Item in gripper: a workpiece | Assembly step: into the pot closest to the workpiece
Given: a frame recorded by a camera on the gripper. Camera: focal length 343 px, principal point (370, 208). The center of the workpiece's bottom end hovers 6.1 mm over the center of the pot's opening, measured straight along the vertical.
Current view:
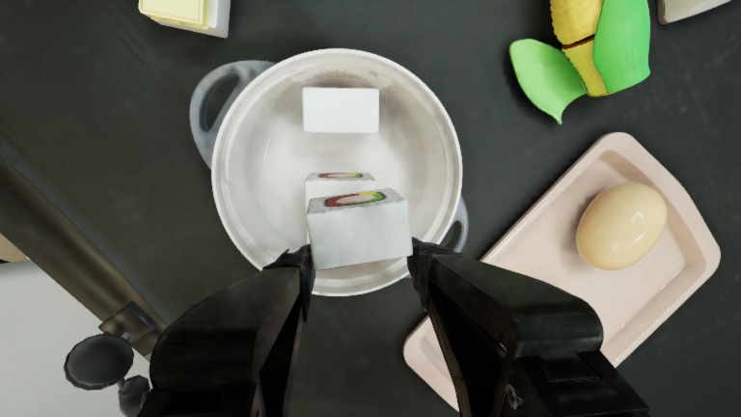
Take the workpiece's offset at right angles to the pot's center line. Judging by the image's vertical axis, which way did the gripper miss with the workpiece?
Down
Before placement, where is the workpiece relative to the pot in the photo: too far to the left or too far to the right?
It's too far to the right.
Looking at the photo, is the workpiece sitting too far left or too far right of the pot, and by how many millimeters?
Too far right, 4.6 mm
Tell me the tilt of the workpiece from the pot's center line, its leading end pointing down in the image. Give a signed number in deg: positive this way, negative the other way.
2
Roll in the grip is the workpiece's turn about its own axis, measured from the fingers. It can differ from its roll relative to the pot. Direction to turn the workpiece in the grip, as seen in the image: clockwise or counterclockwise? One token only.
clockwise
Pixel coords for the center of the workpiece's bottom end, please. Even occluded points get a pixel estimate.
(354, 214)
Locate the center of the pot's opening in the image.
(342, 183)
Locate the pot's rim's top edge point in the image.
(340, 51)
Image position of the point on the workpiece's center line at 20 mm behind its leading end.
(357, 225)
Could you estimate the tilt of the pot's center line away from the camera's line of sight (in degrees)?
10
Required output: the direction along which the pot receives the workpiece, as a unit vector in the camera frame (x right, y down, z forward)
[-0.13, -0.24, 0.96]
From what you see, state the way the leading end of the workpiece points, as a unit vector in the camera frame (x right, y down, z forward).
[-0.12, -0.20, 0.97]
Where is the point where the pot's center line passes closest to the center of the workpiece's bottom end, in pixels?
(343, 185)
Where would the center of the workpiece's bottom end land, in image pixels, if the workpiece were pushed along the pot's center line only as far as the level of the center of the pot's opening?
(352, 211)
